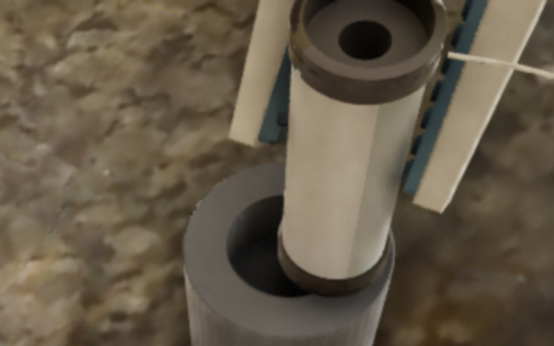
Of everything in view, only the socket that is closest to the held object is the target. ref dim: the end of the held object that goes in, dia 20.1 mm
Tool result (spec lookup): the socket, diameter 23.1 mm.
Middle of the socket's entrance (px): (287, 244)
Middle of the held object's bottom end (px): (332, 252)
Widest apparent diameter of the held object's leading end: 110 px
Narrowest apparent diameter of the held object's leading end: 92 px
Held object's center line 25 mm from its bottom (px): (344, 172)
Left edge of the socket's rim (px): (226, 237)
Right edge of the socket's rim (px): (350, 251)
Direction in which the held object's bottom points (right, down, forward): [0.07, 0.46, 0.88]
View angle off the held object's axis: 31°
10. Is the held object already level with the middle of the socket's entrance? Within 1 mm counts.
Yes
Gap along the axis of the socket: 0.3 mm
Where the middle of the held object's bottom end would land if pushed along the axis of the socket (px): (331, 252)
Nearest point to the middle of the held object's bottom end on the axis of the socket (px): (287, 243)
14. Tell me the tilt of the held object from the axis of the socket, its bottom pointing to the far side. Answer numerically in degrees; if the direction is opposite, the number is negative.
+2
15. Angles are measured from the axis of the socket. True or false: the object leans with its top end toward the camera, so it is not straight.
True
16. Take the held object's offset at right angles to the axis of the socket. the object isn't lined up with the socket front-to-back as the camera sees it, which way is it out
forward, toward the camera
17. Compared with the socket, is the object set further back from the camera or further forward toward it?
Further forward
